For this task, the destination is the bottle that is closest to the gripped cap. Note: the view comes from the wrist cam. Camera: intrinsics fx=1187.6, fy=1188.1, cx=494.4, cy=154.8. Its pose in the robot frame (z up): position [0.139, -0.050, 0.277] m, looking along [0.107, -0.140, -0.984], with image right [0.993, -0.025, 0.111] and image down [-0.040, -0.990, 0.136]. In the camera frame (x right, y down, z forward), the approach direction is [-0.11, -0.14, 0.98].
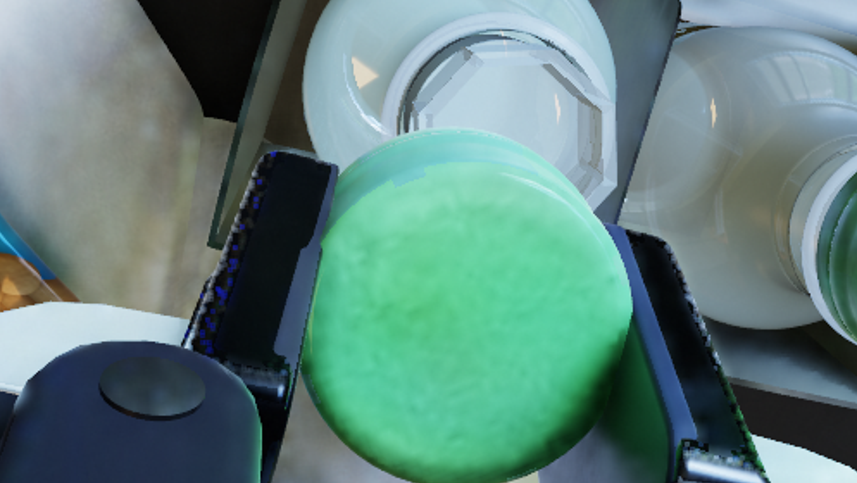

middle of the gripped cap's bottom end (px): [449, 274]
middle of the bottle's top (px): [519, 151]
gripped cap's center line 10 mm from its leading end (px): [459, 304]
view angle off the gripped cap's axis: 14°
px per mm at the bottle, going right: 10.1
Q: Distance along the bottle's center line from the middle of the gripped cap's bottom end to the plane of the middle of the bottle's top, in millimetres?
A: Unclear when looking along the axis: probably 7 to 20 mm. A side view would settle it.
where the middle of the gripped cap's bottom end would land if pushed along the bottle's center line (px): [439, 241]
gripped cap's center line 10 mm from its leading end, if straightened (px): [459, 304]
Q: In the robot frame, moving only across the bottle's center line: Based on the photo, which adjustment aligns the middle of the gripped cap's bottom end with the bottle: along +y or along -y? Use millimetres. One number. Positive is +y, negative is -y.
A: +8.6
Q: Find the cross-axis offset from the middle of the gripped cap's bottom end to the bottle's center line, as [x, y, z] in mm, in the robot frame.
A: [8.1, 8.6, 0.0]
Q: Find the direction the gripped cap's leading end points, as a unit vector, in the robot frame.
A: [0.00, 0.00, -1.00]
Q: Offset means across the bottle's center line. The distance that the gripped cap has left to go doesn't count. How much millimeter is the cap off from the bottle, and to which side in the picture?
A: 7.9 mm to the left
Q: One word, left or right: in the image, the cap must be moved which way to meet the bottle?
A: right
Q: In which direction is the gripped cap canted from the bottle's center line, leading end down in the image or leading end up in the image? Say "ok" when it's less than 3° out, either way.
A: ok
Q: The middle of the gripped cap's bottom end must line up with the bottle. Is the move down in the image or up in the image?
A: up
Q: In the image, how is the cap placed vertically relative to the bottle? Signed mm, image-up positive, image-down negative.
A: -8.8 mm
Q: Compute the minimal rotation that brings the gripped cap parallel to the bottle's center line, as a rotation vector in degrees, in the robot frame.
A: [0, 0, 0]
